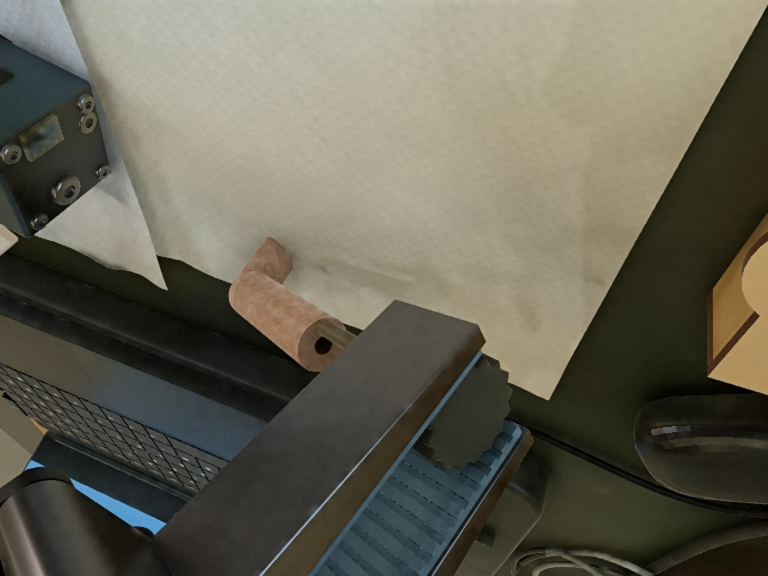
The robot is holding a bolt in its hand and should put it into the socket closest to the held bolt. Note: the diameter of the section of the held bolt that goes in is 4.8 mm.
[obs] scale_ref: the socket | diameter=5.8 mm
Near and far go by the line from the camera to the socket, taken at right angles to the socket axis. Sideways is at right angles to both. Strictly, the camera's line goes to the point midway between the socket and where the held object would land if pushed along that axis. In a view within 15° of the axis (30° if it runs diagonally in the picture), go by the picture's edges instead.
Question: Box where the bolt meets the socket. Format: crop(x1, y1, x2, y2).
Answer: crop(270, 260, 380, 370)
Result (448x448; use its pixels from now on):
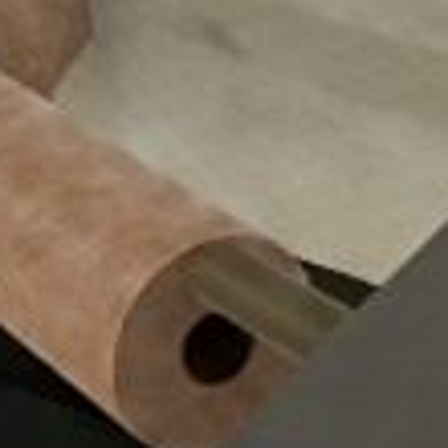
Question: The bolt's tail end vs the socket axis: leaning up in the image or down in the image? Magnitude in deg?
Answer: Up, 2°
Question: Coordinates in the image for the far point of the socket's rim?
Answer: (244, 364)
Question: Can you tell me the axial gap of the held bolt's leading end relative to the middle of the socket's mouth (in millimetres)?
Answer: 4.8 mm
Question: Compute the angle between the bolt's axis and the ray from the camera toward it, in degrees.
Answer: 37°
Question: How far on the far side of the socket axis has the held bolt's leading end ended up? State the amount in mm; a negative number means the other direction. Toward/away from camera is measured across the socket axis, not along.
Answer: -7.5
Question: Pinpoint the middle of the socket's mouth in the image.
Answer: (218, 347)
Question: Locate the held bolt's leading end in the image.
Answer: (217, 272)
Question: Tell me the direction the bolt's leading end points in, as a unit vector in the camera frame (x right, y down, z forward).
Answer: [-0.60, -0.25, 0.76]
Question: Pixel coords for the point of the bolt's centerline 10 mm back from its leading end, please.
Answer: (293, 317)
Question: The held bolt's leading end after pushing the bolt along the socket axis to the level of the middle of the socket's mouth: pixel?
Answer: (184, 250)
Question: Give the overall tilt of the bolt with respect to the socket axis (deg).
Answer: 2°
